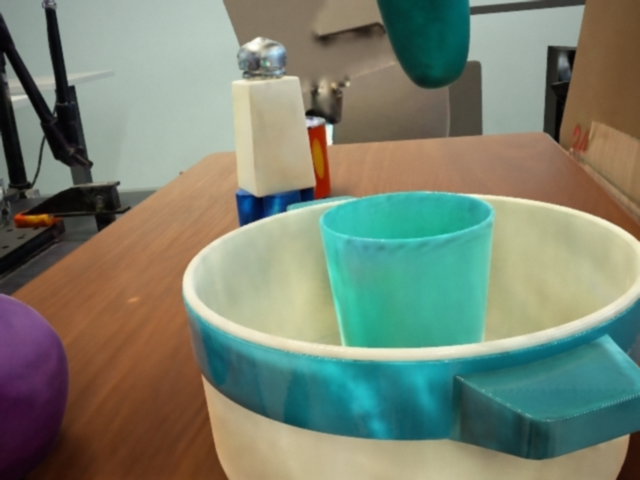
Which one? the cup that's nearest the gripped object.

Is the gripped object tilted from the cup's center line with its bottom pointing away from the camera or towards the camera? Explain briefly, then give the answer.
If it were straight, the gripped object would be seen about 84° from end-on
It's seen about 80° from end-on
Its top leans 84 - 80 = 4° towards the camera, so its bottom points away from the camera
Answer: Away
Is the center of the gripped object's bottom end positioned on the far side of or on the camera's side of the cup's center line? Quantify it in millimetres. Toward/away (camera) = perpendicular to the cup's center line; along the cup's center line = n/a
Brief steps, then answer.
Bottom at (440, 87), cup at (405, 213)
Gap along the axis ≈ 33.5 mm
Pushed straight in, it lands at (444, 206)
Its miss has a component of 4.9 px away from the camera
Scale that way ≈ 0.95 px/mm
Offset = 4.9 / 0.95 = 5.2 mm
Answer: Far side, 5.2 mm
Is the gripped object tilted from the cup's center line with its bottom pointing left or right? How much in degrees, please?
Right, 9°
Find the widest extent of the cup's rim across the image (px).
168 px
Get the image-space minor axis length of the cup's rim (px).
46 px
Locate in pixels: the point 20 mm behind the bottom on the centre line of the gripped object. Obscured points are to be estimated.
(425, 12)
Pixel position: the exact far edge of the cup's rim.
(406, 192)
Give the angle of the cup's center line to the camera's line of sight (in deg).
74°
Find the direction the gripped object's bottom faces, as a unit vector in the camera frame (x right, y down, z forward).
[0.25, 0.91, 0.33]
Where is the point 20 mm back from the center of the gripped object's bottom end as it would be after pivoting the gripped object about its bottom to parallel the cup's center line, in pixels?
(437, 10)
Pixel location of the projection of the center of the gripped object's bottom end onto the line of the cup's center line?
(399, 92)
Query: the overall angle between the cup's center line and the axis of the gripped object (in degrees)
10°
